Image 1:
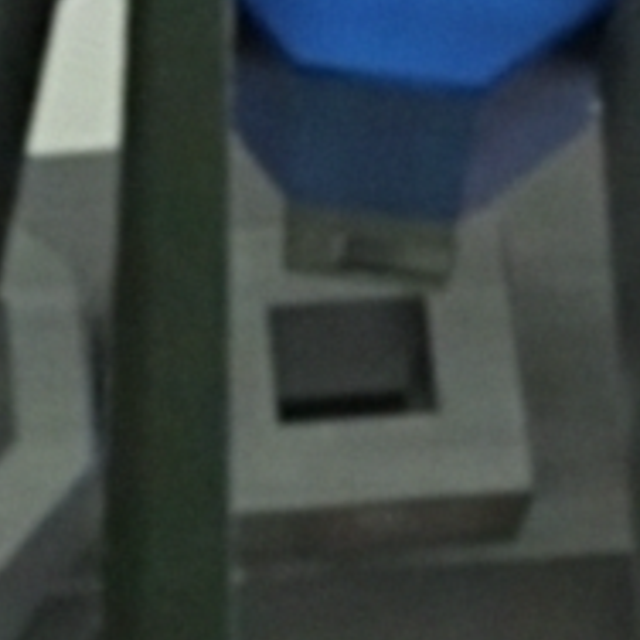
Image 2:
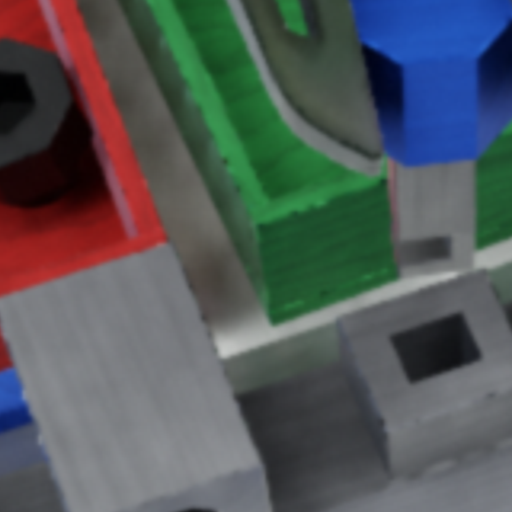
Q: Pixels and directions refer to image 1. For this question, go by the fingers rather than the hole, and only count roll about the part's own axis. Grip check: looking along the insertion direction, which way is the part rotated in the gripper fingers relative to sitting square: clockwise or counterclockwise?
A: Clockwise

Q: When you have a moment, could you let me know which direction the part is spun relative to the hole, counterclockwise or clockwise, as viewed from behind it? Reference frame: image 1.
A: Clockwise

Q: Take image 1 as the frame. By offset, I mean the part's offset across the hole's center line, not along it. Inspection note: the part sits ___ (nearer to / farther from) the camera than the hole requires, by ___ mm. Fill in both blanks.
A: Farther from, 0.7 mm

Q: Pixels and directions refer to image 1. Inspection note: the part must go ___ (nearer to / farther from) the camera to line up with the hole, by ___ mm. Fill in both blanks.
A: Nearer to, 0.7 mm

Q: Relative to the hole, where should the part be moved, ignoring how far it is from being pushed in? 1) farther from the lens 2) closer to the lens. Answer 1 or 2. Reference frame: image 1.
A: 2
